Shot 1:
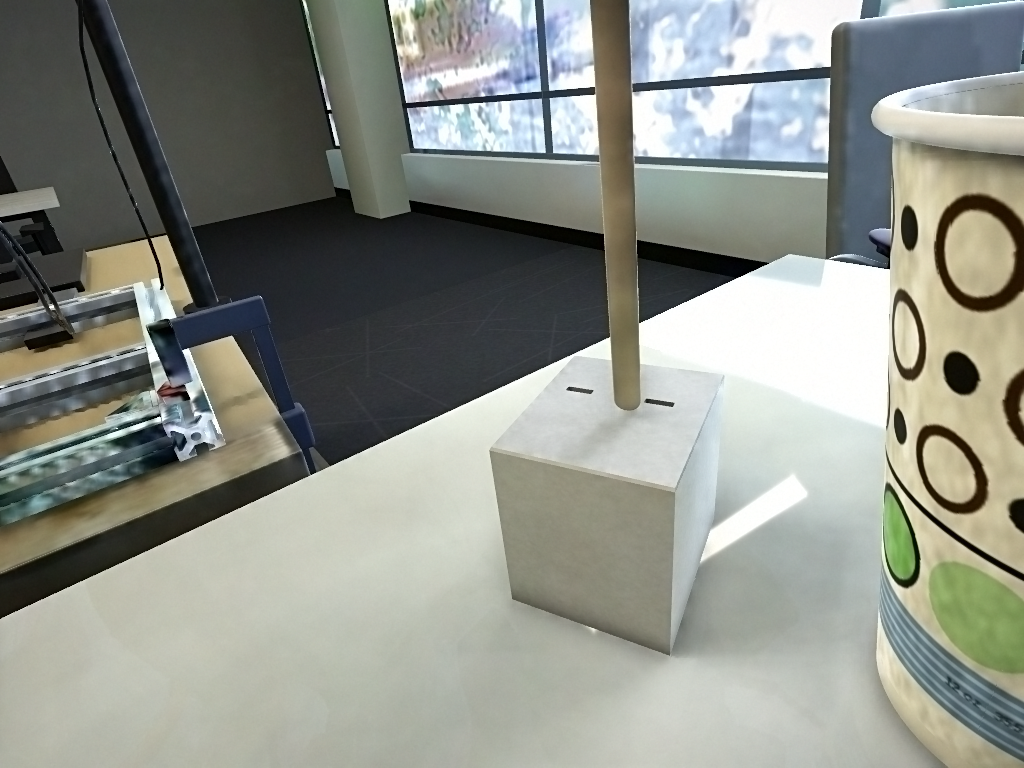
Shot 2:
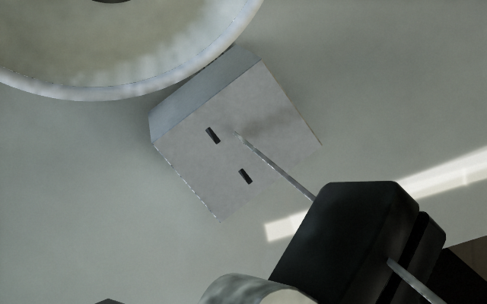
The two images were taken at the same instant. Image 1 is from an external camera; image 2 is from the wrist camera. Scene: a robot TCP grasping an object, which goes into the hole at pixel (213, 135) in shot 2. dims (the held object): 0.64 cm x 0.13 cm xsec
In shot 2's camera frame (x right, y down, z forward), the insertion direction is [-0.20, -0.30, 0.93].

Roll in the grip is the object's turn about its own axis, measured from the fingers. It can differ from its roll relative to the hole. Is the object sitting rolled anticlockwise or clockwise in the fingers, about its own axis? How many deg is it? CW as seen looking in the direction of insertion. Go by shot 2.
1° anticlockwise

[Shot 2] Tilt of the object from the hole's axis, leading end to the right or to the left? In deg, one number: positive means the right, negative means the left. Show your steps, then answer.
Leading end at (237, 135)
50 mm back along its center line: (282, 173)
If it were straight, that would be at (271, 183)
The difference has a component of 11.5 px to the right
At about 3.42 px/mm, that's 11.5 / 3.42 = 3.4 mm
Its back end leans asin(3.4 / 50) = 4° that way, so its leading end points to the left
Answer: -4

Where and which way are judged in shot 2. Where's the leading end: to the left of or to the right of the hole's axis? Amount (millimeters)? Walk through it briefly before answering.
Leading end at (237, 135), hole at (213, 135)
Gap along the axis ≈ 1.2 mm
Pushed straight in, it lands at (237, 135)
Its miss has a component of 24.1 px to the right
Scale that way ≈ 2.64 px/mm
Offset = 24.1 / 2.64 = 9.1 mm
Answer: 9.1 mm right

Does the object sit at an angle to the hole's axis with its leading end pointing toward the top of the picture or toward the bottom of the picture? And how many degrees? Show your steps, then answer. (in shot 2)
Leading end at (237, 135)
50 mm back along its center line: (282, 173)
If it were straight, that would be at (271, 183)
The difference has a component of 8.8 px toward the top of the picture
At about 3.3 px/mm, that's 8.8 / 3.3 = 2.7 mm
Its back end leans asin(2.7 / 50) = 3° that way, so its leading end points toward the bottom of the picture
Answer: 3° down

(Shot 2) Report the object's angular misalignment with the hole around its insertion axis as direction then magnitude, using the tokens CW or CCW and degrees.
CCW 10
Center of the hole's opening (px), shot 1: (659, 402)
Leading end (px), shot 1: (627, 409)
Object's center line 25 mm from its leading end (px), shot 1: (623, 316)
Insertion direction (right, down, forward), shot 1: [0.11, 0.88, 0.47]
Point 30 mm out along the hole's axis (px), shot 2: (226, 161)
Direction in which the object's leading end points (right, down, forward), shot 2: [-0.27, -0.24, 0.93]
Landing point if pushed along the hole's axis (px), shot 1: (628, 413)
